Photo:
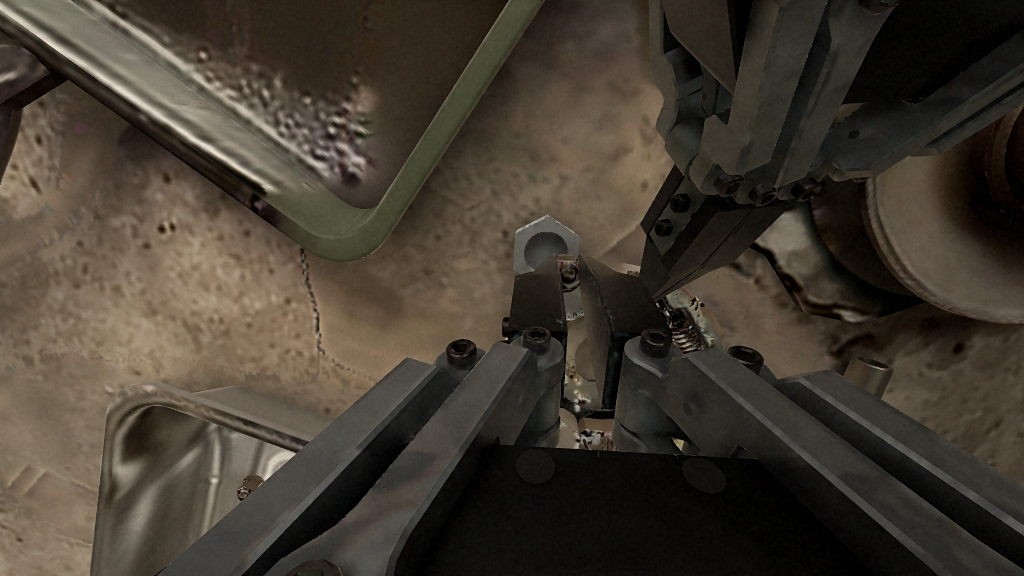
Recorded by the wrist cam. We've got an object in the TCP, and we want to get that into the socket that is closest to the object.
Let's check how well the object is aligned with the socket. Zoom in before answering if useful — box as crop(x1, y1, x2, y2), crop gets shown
crop(500, 200, 630, 330)
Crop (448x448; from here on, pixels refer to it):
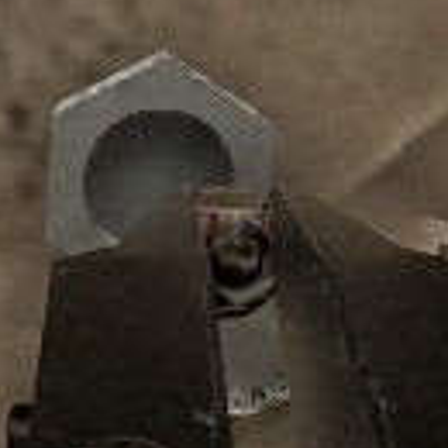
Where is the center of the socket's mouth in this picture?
(159, 185)
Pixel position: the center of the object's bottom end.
(219, 254)
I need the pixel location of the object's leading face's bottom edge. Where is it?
(218, 320)
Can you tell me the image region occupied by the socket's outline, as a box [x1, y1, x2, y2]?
[82, 108, 236, 261]
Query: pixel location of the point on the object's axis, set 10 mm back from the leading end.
(235, 261)
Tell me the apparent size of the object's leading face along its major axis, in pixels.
135 px
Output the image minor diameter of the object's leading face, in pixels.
132 px
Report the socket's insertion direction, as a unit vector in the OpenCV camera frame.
[0.06, -0.23, 0.97]
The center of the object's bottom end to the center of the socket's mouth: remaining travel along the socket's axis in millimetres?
Unclear from nearly end-on: roughly 9 to 26 mm. A look from the side would settle it.
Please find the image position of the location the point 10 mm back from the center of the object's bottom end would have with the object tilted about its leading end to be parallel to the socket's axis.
(227, 273)
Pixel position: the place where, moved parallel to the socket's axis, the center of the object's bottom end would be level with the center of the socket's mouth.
(208, 224)
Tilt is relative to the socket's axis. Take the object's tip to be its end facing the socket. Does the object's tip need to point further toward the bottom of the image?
No
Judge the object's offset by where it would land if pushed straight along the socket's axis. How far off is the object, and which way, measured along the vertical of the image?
4.7 mm toward the bottom
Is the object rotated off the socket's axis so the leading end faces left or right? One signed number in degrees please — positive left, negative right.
4
